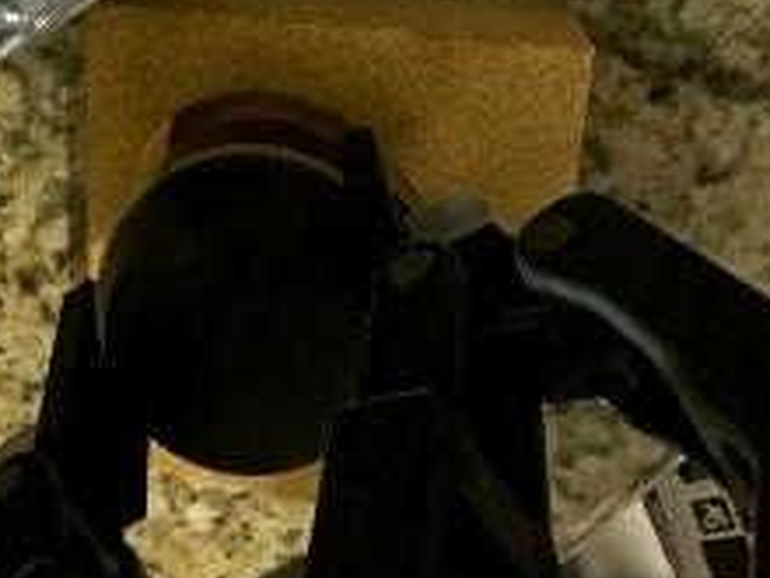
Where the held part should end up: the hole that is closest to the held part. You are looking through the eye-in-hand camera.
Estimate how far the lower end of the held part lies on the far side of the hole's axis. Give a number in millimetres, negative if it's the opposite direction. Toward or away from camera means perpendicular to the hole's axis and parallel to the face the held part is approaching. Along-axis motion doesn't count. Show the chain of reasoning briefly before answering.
Leading end at [258, 230], hole at [262, 219]
Gap along the axis ≈ 4.1 mm
Pushed straight in, it lands at [262, 220]
Its miss has a component of 1.0 px farther from the camera
Scale that way ≈ 4.26 px/mm
Offset = 1.0 / 4.26 = 0.2 mm
So: 0.2
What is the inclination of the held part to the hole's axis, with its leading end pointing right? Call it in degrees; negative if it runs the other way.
-7
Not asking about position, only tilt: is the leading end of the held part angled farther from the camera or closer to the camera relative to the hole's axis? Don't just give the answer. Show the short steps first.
Leading end at [258, 230]
30 mm back along its center line: [248, 311]
If it were straight, that would be at [222, 321]
The difference has a component of 17.8 px closer to the camera
At about 5.03 px/mm, that's 17.8 / 5.03 = 3.5 mm
Its tail end leans asin(3.5 / 30) = 7° that way, so its leading end points farther from the camera
So: Farther
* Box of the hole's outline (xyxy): [132, 89, 403, 340]
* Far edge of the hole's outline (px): [219, 327]
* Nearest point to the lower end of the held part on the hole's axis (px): [258, 229]
